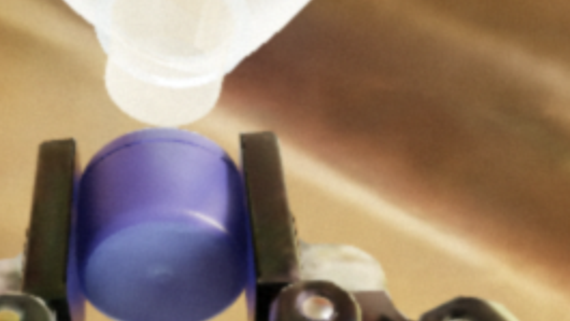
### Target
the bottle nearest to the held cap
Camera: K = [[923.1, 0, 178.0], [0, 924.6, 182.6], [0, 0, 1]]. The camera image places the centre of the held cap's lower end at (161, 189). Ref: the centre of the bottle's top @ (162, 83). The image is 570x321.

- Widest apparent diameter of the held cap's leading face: 163 px
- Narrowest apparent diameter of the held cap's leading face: 123 px
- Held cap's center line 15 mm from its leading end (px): (162, 248)
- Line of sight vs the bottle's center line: 41°
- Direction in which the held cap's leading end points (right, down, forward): [-0.03, -0.65, 0.76]
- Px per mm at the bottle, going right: 5.1
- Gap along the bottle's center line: 2.66 cm
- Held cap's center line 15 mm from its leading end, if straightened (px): (151, 254)
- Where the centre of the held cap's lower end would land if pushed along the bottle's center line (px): (176, 91)
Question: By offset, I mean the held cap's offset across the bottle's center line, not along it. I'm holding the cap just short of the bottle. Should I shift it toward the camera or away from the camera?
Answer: I should shift it toward the camera.
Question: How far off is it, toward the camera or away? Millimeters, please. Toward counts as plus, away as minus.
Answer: -1.5 mm
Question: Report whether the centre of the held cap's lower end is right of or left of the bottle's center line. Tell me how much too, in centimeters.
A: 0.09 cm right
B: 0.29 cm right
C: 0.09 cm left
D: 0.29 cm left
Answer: B
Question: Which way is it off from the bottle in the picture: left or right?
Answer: Right
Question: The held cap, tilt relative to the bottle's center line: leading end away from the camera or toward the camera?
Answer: Away
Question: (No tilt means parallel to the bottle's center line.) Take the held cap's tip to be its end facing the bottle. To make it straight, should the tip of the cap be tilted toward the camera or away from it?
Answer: The tip should be tilted 7° toward the camera.
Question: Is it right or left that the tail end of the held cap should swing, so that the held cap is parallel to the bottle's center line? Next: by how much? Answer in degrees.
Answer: Left, 6°
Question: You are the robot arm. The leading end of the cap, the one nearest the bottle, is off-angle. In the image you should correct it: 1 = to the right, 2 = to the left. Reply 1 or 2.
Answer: 1
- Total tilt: 10°
